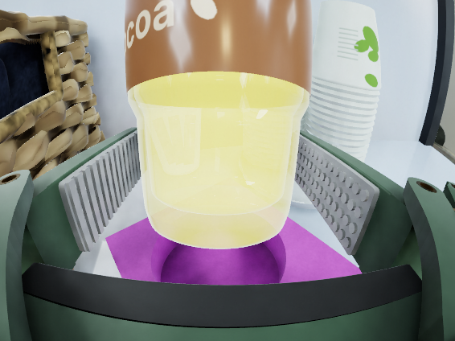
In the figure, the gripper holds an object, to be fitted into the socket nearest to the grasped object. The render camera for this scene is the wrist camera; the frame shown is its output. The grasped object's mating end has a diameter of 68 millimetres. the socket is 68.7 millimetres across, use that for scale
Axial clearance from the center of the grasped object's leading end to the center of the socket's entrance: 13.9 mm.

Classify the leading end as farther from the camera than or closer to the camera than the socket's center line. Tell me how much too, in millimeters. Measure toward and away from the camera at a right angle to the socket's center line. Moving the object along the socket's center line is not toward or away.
7.8 mm farther

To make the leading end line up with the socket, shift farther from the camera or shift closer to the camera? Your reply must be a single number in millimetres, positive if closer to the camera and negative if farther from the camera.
7.8

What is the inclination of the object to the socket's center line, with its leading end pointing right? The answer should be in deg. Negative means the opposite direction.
-5

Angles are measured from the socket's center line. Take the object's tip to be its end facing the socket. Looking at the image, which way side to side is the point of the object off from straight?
Left

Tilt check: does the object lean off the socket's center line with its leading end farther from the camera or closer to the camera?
closer

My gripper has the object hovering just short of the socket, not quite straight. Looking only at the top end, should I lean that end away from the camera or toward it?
Toward the camera.
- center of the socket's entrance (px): (217, 251)
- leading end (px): (216, 221)
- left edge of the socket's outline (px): (151, 254)
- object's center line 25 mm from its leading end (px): (217, 169)
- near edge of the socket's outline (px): (222, 316)
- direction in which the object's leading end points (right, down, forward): [-0.01, 0.97, 0.25]
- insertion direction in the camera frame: [0.09, 0.79, 0.61]
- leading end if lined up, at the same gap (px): (216, 233)
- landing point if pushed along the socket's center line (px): (217, 239)
